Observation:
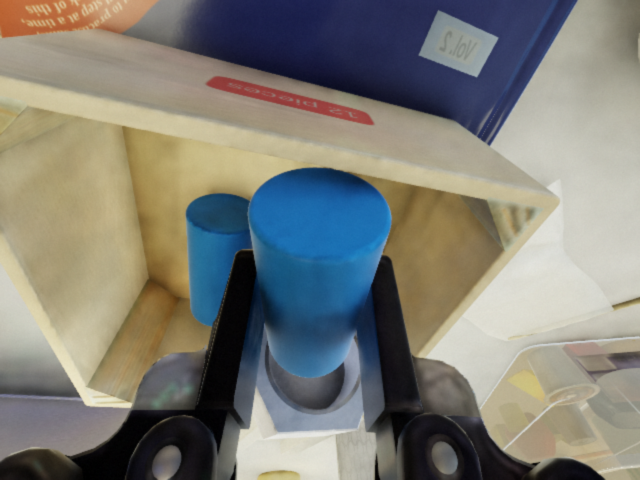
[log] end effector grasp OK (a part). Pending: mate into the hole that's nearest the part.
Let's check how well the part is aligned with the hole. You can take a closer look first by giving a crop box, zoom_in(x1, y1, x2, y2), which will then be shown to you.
zoom_in(220, 160, 540, 480)
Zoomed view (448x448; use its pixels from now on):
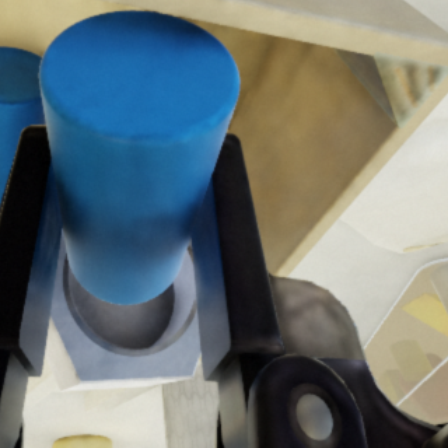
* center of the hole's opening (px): (134, 274)
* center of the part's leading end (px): (125, 245)
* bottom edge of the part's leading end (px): (124, 306)
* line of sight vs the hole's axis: 20°
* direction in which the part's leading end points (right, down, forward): [-0.06, 0.69, 0.72]
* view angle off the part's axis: 25°
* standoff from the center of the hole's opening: 8 mm
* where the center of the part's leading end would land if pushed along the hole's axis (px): (119, 254)
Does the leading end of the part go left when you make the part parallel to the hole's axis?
yes
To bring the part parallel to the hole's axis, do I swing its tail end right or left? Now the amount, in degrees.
11° right
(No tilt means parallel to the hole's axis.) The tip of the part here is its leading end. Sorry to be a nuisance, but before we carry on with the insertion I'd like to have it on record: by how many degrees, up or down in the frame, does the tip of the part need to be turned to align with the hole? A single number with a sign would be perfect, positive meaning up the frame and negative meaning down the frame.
+7°
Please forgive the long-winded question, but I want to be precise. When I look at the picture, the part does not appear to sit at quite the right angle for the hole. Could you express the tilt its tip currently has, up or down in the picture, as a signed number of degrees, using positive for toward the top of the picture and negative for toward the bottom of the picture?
-7°
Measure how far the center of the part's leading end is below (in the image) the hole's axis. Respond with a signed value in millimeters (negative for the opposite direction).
-5
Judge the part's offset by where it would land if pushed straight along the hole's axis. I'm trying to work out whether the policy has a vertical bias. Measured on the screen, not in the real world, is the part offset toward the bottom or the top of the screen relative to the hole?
Top
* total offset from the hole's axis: 6 mm
